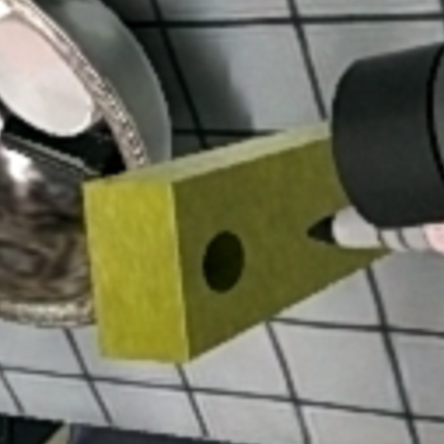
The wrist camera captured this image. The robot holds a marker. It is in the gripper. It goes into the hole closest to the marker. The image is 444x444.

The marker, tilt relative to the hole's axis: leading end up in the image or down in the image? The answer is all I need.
Down
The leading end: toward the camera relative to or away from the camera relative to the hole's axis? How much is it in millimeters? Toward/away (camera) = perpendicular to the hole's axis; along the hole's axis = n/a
6.2 mm toward
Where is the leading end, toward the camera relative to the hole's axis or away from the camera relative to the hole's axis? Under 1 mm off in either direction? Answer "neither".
Toward
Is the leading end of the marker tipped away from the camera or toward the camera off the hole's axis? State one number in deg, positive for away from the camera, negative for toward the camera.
2
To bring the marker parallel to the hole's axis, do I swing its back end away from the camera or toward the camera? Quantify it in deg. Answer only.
2° away
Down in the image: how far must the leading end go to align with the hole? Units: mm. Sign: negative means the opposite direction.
6.0
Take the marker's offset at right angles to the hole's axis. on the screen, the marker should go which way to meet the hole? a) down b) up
a
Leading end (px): (308,233)
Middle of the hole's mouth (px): (224,261)
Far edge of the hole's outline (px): (243,261)
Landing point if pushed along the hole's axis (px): (206,231)
